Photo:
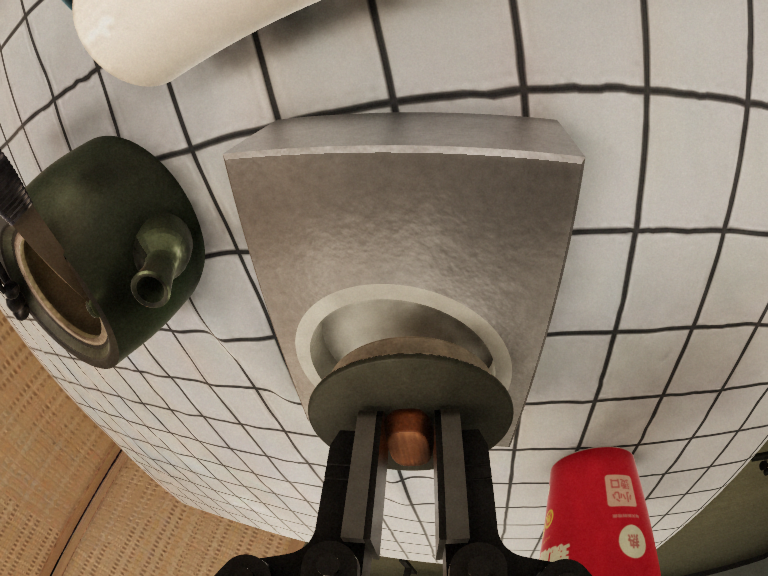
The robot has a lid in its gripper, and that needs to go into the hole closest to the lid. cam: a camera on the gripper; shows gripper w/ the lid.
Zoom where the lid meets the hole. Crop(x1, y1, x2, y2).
crop(210, 120, 640, 550)
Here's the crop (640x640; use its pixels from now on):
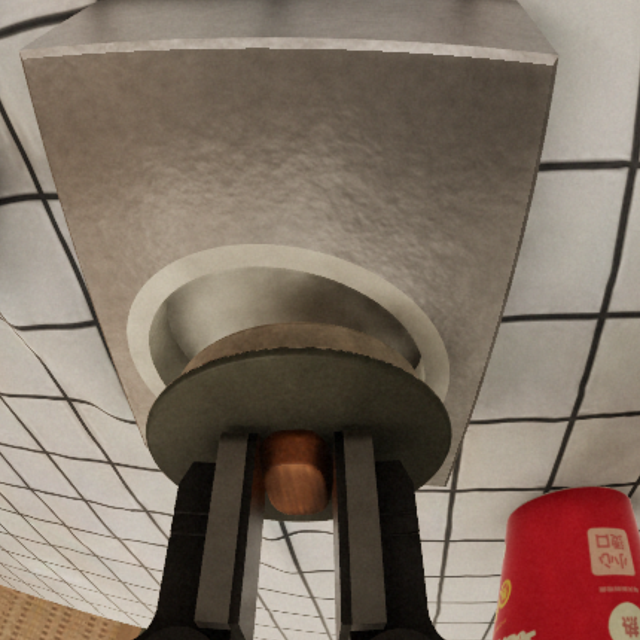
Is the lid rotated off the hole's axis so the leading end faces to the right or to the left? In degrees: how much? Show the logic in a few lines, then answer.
Leading end at [299, 406]
20 mm back along its center line: [297, 488]
If it were straight, that would be at [281, 488]
The difference has a component of 15.5 px to the right
At about 5.27 px/mm, that's 15.5 / 5.27 = 2.9 mm
Its tail end leans asin(2.9 / 20) = 8° that way, so its leading end points to the left
Final answer: Left, 8°
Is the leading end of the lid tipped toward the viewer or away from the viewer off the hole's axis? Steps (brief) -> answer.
If it were straight, the lid would be seen about 54° from end-on
It's seen about 53° from end-on
Its tail end leans 54 - 53 = 1° toward the viewer, so its leading end points away from the viewer
Final answer: Away
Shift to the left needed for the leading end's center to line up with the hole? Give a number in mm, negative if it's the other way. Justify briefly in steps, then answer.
Leading end at [299, 406], hole at [282, 375]
Gap along the axis ≈ 7.6 mm
Pushed straight in, it lands at [305, 379]
Its miss has a component of 22.6 px to the right
Scale that way ≈ 4.55 px/mm
Offset = 22.6 / 4.55 = 5.0 mm
Final answer: 5.0
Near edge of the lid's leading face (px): [319, 319]
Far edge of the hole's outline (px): [268, 447]
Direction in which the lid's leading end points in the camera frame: [0.06, -0.61, 0.79]
